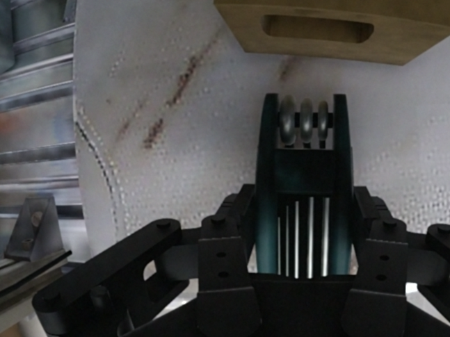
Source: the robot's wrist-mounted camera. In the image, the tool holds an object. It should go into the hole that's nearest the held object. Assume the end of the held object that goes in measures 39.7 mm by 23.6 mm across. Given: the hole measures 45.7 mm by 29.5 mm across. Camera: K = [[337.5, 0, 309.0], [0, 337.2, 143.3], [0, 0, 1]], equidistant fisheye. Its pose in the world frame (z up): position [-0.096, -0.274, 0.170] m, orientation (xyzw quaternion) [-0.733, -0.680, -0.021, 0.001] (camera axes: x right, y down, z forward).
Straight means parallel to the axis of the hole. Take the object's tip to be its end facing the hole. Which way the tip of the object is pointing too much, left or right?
It points too much to the left.
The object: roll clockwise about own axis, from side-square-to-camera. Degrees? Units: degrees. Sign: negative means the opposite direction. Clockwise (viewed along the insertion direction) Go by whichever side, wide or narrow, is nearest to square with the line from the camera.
-2
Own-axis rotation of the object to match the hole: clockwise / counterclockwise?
Clockwise
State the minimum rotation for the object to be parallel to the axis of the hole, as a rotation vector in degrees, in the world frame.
[0, 0, -3]
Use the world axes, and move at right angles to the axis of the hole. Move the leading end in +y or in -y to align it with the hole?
+y
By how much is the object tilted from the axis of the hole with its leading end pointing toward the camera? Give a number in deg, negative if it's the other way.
0
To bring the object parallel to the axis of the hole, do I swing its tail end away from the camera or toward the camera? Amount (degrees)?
0 deg
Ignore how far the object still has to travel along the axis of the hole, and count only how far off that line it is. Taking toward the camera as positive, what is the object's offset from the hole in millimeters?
-9 mm
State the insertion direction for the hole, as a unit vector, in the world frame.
[-0.99, 0.15, 0.00]
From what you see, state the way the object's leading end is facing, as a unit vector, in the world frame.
[-1.00, 0.09, 0.01]
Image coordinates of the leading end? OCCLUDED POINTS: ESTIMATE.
(305, 93)
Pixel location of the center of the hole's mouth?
(316, 29)
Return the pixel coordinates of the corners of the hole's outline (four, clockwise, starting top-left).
(257, 13), (379, 24), (364, 44), (264, 36)
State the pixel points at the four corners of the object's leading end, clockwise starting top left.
(263, 91), (347, 92), (345, 95), (267, 94)
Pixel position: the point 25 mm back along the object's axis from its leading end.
(304, 151)
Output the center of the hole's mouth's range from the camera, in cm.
14.1 cm
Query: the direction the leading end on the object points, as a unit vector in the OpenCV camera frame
[0.02, -1.00, -0.03]
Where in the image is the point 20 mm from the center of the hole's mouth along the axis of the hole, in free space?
(313, 76)
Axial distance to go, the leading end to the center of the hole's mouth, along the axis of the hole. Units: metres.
0.026 m
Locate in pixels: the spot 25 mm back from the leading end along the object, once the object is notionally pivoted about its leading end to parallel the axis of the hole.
(301, 151)
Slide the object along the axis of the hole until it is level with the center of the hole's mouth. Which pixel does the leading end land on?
(310, 35)
